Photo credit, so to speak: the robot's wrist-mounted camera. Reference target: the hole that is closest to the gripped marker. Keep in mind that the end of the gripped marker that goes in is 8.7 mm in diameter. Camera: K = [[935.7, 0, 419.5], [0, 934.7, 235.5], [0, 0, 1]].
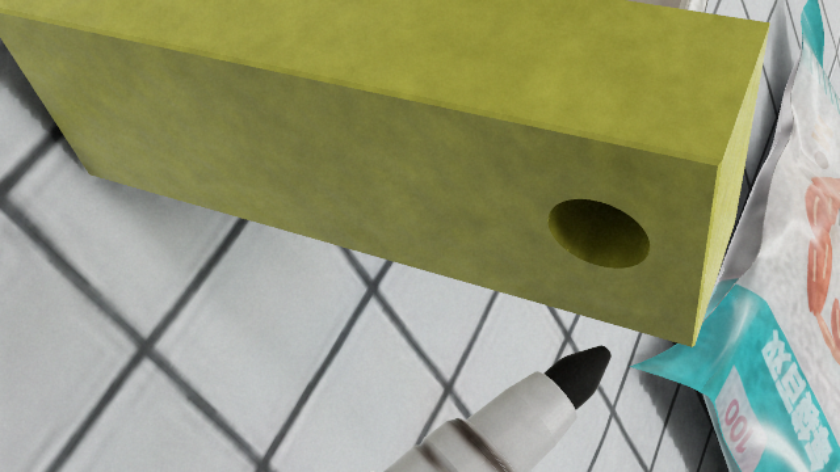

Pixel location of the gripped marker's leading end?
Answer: (607, 350)
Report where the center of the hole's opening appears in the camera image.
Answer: (597, 234)
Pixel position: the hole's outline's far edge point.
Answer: (588, 262)
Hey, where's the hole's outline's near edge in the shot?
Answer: (608, 204)
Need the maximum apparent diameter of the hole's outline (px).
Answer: 107
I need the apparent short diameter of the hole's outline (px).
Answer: 61
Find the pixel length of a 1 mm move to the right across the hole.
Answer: 8.5
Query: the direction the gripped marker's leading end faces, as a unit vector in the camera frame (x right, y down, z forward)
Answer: [0.76, -0.60, 0.23]
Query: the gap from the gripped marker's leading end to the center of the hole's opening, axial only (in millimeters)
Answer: 12.0
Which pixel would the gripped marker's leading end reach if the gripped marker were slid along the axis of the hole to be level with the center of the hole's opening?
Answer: (638, 269)
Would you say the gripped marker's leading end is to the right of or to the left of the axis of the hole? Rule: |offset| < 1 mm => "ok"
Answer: Right
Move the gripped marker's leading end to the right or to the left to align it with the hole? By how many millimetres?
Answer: 5.9 mm left
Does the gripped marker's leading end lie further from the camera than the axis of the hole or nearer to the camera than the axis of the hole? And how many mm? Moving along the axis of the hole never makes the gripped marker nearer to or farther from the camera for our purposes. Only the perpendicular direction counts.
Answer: 3.7 mm further
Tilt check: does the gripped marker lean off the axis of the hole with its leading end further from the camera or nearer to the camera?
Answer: Nearer
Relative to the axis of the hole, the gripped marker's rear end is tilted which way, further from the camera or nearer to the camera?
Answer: Further
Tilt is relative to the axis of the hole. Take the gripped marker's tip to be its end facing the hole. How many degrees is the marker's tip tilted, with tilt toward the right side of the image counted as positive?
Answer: 26°
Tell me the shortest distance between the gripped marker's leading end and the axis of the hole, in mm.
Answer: 6.9
